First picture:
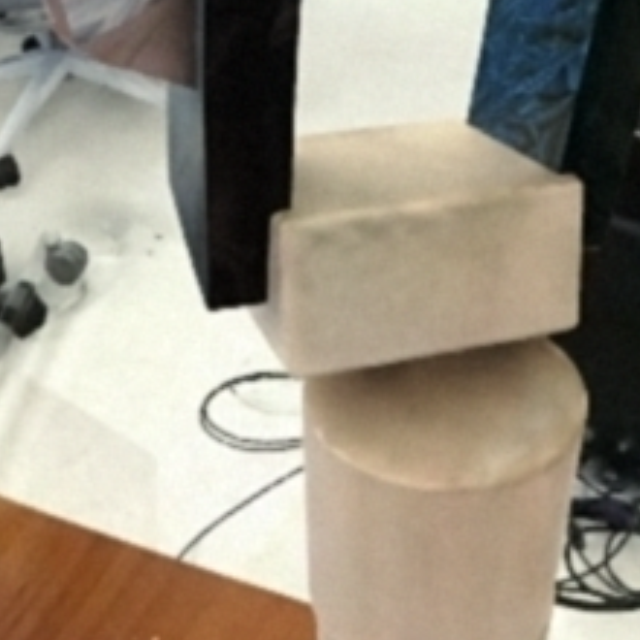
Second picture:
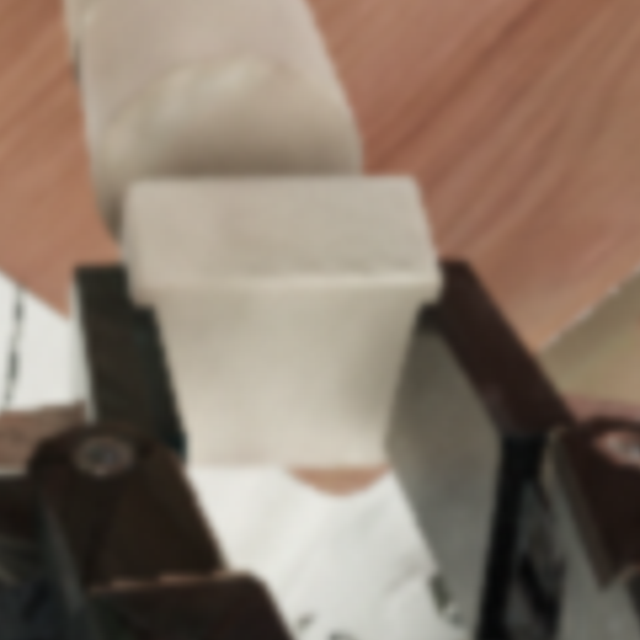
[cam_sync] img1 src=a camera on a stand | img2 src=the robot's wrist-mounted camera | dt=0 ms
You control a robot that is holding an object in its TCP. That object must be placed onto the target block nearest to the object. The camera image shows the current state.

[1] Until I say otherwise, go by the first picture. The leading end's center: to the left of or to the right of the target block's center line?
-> Left
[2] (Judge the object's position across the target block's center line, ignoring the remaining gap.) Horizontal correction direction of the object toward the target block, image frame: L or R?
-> R
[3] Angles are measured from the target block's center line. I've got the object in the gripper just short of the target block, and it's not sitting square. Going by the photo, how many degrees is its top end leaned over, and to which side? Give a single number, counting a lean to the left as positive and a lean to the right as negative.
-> 5°
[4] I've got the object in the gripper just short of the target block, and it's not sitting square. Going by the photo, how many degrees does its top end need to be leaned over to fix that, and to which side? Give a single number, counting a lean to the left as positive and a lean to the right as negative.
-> -5°
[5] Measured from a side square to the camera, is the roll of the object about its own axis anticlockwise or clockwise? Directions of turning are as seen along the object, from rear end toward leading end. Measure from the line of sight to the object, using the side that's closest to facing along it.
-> Anticlockwise
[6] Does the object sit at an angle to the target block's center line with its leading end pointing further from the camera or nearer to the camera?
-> Nearer
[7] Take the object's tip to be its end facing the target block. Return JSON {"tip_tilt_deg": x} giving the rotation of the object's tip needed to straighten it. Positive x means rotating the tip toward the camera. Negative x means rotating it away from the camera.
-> {"tip_tilt_deg": -13}
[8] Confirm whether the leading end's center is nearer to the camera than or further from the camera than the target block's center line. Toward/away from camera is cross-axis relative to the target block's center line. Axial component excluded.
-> Further
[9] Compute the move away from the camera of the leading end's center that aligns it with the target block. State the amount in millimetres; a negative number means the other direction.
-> -7.4
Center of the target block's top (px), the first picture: [445, 385]
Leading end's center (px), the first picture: [392, 301]
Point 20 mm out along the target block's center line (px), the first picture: [460, 212]
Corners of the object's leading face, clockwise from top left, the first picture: [222, 276], [468, 238], [588, 330], [290, 385]
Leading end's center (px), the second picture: [254, 274]
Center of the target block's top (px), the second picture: [229, 179]
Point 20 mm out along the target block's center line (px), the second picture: [257, 283]
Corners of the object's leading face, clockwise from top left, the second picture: [123, 175], [415, 171], [370, 361], [111, 365]
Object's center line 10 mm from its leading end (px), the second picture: [265, 346]
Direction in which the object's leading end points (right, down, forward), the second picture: [-0.01, -0.71, 0.70]
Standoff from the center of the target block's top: 4.6 mm
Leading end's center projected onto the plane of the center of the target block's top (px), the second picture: [248, 251]
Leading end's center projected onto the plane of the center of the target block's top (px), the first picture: [390, 336]
